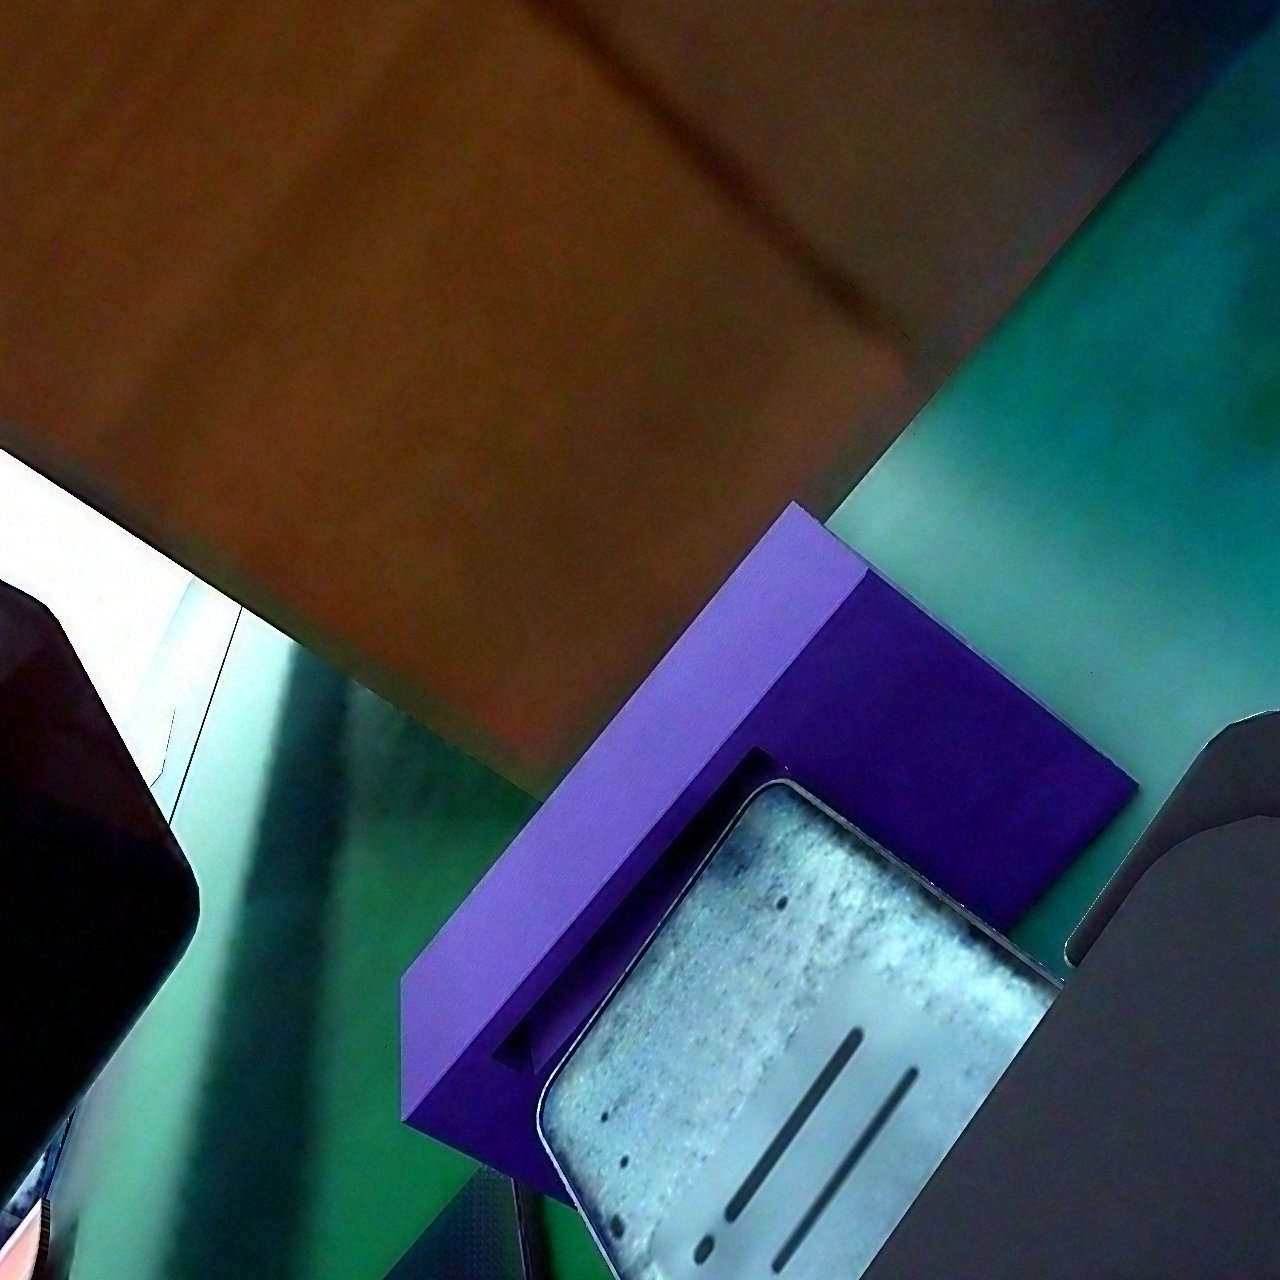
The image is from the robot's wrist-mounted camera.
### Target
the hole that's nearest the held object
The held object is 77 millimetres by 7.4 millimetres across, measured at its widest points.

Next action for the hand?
Swing the held object's back end 14° left, pivoting on its leading end. Move the held object 2.3 mm left and 1.1 mm to the near side. Then slide it straight in.
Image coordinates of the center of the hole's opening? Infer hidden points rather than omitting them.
(639, 917)
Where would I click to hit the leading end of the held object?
(661, 945)
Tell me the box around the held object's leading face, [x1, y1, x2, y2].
[537, 782, 779, 1103]
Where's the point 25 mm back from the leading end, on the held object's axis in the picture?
(722, 1017)
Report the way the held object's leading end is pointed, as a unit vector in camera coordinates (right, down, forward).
[-0.39, -0.27, 0.88]
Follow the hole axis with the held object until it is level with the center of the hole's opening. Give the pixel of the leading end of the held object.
(652, 918)
